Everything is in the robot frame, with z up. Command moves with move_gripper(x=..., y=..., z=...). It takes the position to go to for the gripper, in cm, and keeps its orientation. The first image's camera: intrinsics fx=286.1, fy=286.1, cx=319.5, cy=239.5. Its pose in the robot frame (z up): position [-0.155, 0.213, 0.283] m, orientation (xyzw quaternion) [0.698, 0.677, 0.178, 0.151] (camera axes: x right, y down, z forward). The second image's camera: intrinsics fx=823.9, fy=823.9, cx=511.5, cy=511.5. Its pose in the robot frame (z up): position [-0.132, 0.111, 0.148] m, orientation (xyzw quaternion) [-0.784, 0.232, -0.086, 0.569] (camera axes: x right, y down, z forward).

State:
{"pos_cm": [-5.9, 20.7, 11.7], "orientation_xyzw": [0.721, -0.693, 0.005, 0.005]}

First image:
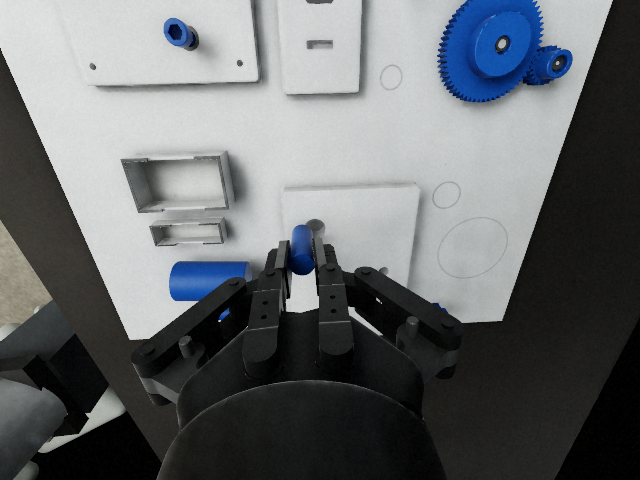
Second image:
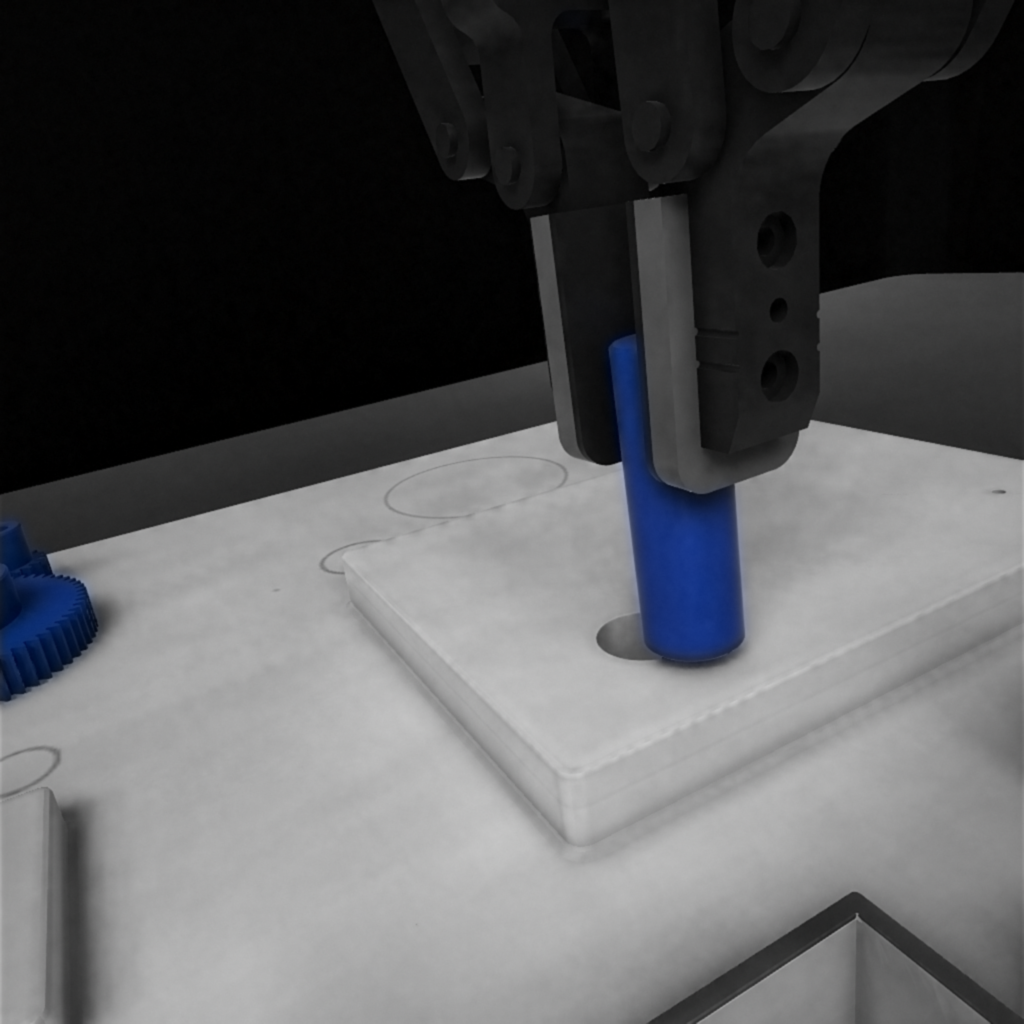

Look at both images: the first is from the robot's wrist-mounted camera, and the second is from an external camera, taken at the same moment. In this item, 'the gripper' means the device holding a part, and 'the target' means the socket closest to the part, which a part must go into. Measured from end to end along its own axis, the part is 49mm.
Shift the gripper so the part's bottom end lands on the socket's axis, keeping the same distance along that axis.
move_gripper(x=-6.1, y=21.7, z=11.7)

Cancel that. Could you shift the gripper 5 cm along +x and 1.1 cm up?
move_gripper(x=-0.9, y=20.7, z=12.8)
